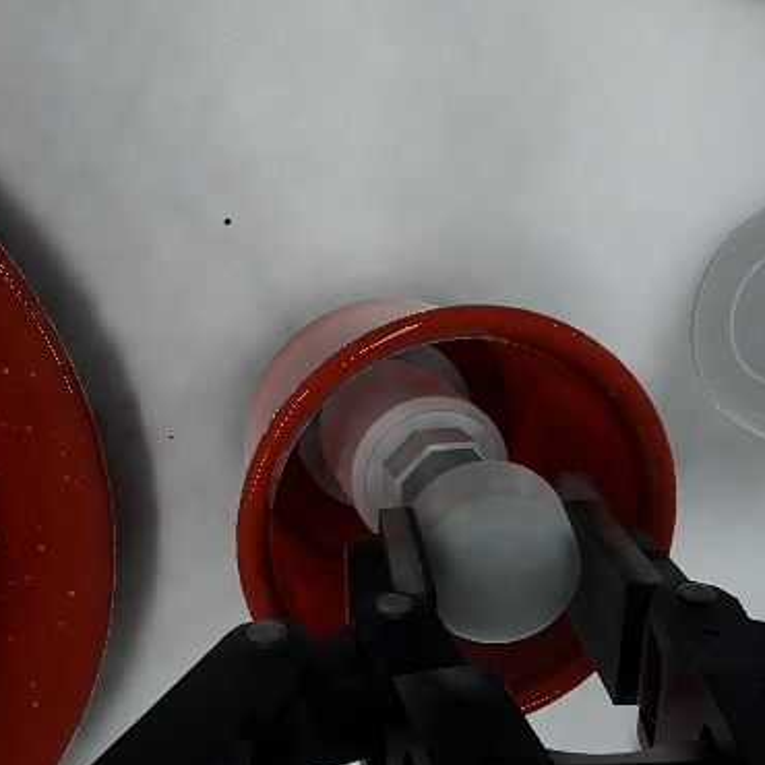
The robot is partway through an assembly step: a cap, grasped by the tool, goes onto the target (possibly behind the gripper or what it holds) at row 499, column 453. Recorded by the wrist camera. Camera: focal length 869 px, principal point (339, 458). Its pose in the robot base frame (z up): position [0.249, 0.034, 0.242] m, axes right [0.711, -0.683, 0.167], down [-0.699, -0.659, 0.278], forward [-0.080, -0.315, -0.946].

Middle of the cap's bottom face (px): (484, 537)
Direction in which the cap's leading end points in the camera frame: [-0.03, -0.35, 0.94]
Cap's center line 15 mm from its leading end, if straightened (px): (512, 568)
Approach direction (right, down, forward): [-0.17, -0.28, 0.95]
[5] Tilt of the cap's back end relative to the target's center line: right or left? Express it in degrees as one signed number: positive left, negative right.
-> 8
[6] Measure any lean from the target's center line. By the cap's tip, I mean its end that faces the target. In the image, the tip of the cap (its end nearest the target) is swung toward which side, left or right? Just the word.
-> right
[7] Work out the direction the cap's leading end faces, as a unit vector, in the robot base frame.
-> [0.15, -0.04, -0.99]
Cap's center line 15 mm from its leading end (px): (500, 574)
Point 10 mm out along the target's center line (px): (467, 515)
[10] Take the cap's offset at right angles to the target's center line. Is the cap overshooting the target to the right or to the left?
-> right
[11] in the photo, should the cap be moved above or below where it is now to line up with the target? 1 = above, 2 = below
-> 1
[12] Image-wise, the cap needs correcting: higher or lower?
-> Higher
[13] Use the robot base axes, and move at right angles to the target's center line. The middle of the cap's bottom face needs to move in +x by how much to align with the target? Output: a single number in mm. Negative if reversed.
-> 0.6
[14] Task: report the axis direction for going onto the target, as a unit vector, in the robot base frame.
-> [0.00, 0.00, -1.00]
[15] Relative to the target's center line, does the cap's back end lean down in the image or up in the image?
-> Down
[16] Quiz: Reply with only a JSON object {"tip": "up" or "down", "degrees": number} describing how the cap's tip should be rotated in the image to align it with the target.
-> {"tip": "down", "degrees": 4}
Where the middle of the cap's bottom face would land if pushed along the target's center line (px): (458, 508)
